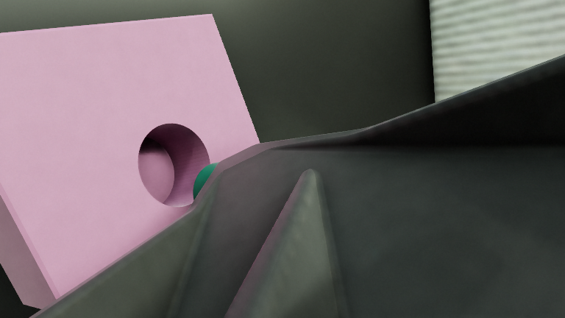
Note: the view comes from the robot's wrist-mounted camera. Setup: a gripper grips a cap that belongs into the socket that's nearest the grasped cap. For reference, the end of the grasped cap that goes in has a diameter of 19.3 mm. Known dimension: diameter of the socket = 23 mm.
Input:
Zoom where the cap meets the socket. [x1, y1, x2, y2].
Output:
[70, 58, 330, 318]
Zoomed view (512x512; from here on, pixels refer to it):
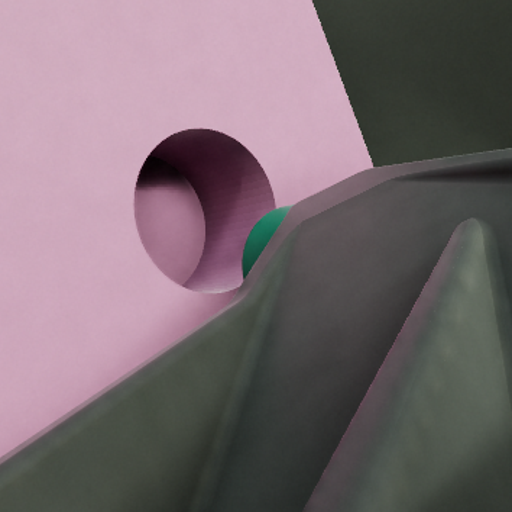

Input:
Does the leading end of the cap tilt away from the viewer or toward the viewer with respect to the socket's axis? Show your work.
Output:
Leading end at (290, 263)
10 mm back along its center line: (334, 263)
If it were straight, that would be at (338, 256)
The difference has a component of 5.2 px toward the viewer
At about 5.23 px/mm, that's 5.2 / 5.23 = 1.0 mm
Its rear end leans asin(1.0 / 10) = 6° that way, so its leading end points away from the viewer
Answer: away

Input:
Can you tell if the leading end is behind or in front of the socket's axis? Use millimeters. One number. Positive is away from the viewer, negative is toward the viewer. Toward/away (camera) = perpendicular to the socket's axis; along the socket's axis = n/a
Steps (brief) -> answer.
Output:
Leading end at (290, 263), socket at (211, 209)
Gap along the axis ≈ 2.4 mm
Pushed straight in, it lands at (279, 265)
Its miss has a component of 57.5 px away from the viewer
Scale that way ≈ 5.64 px/mm
Offset = 57.5 / 5.64 = 10.2 mm
Answer: +10.2

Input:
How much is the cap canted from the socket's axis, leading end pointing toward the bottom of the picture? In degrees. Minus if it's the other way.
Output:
-4

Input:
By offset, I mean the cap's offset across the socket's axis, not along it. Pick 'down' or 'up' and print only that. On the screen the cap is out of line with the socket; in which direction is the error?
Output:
down
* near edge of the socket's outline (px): (135, 220)
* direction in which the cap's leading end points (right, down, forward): [-0.72, 0.07, 0.69]
